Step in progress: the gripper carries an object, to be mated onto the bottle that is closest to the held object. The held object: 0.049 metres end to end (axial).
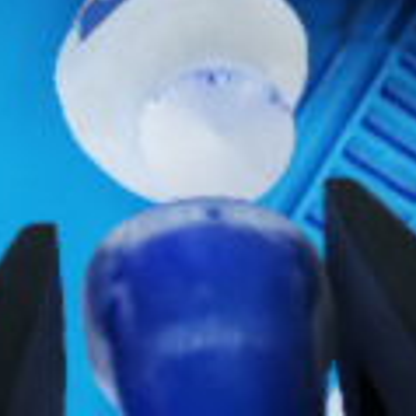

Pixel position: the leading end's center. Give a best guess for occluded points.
[202, 289]
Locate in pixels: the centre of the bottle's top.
[216, 135]
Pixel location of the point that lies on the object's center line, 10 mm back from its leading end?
[219, 385]
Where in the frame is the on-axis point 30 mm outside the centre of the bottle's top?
[244, 251]
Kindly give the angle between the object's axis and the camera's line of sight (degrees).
44.7 deg
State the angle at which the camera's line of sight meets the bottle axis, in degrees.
18.7 deg
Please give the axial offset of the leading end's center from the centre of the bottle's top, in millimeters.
25.1 mm
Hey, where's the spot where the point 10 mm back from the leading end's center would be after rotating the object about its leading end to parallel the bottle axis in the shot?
[211, 347]
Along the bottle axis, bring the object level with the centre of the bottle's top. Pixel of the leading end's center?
[187, 184]
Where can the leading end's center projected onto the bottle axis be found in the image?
[238, 227]
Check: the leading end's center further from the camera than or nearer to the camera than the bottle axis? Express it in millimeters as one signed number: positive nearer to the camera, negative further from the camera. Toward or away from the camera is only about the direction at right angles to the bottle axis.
-4.8
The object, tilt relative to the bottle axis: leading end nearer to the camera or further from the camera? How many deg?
nearer, 19.9 deg
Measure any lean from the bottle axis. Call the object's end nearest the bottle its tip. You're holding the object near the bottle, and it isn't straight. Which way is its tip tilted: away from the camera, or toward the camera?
toward
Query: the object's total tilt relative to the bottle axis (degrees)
19.9 deg
